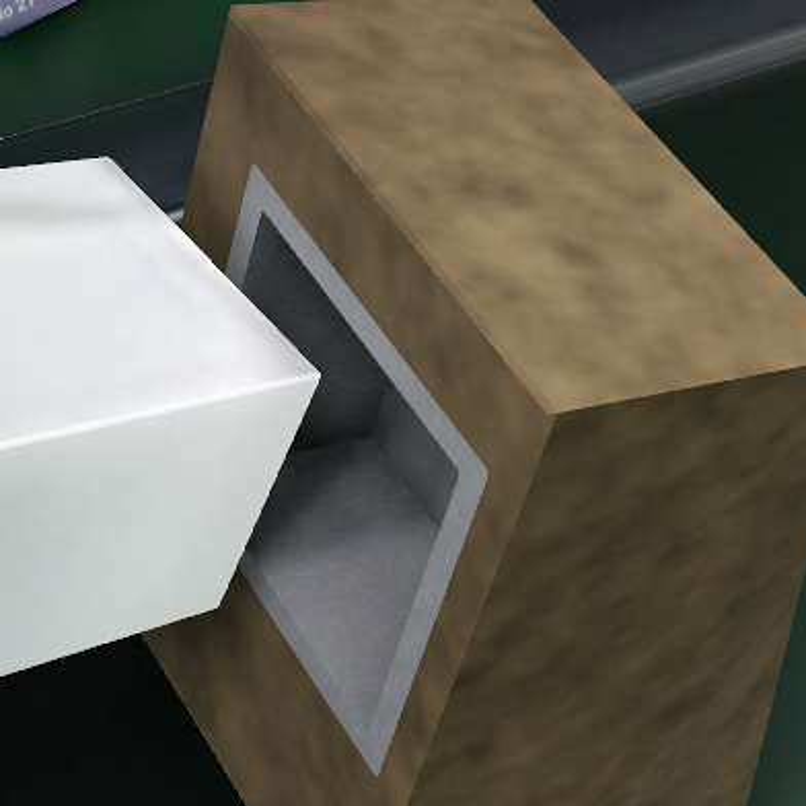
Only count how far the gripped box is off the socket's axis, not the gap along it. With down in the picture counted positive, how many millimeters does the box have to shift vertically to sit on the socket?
15.6 mm
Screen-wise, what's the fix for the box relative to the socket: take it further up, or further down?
Take it further down on the screen.
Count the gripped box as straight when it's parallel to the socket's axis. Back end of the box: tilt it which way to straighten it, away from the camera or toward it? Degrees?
Away from the camera, 13°
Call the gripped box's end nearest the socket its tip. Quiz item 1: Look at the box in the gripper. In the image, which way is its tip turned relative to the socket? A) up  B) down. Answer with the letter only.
A
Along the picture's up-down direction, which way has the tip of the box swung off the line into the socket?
Upward
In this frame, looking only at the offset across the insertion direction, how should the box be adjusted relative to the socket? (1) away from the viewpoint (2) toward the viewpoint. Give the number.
2
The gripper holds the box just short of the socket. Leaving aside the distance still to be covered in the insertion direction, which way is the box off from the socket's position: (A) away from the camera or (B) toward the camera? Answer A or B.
A
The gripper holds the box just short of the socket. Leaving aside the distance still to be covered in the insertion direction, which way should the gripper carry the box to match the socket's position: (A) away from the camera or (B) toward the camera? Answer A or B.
B
